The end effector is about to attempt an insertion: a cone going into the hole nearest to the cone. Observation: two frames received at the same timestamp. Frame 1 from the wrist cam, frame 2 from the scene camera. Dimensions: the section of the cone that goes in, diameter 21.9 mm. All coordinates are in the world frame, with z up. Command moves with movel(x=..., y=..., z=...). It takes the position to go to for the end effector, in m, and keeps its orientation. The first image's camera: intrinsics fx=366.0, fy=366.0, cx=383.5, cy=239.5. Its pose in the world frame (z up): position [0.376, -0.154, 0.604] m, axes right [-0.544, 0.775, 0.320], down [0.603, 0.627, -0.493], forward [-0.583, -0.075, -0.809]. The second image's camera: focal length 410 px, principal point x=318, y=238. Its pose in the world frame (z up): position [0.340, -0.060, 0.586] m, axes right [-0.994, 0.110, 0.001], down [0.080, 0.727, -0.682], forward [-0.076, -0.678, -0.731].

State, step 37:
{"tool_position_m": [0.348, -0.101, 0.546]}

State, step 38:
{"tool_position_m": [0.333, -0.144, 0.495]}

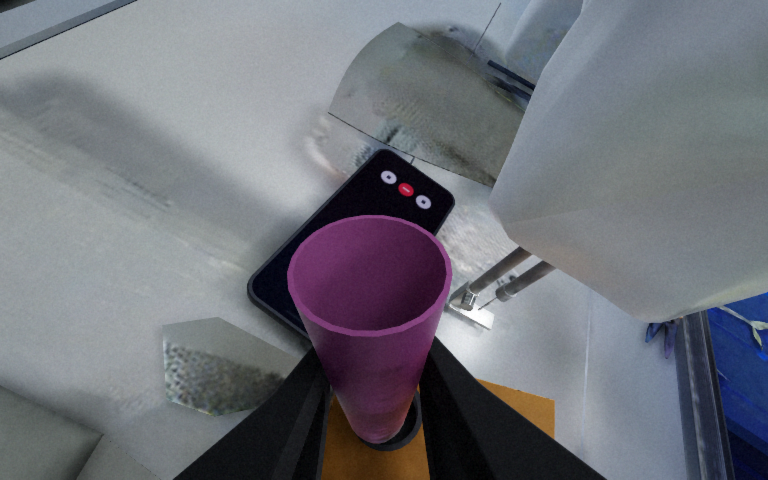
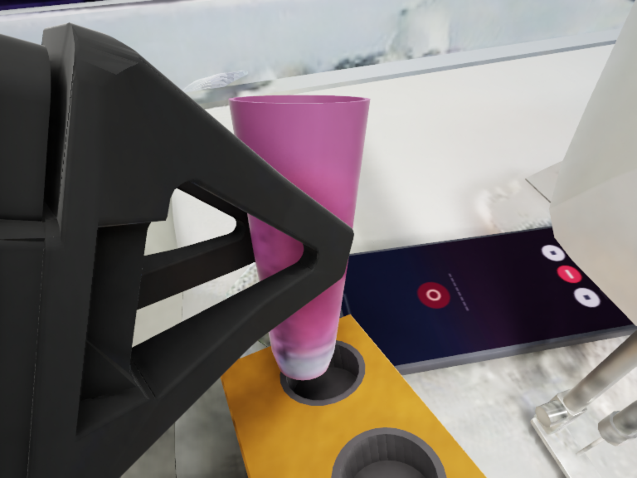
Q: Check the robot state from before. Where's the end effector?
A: [0.333, -0.144, 0.495]
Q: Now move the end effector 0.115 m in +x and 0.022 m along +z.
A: movel(x=0.448, y=-0.144, z=0.517)
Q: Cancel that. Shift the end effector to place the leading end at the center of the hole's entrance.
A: movel(x=0.327, y=-0.143, z=0.492)
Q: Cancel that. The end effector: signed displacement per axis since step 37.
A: [-0.015, -0.043, -0.051]
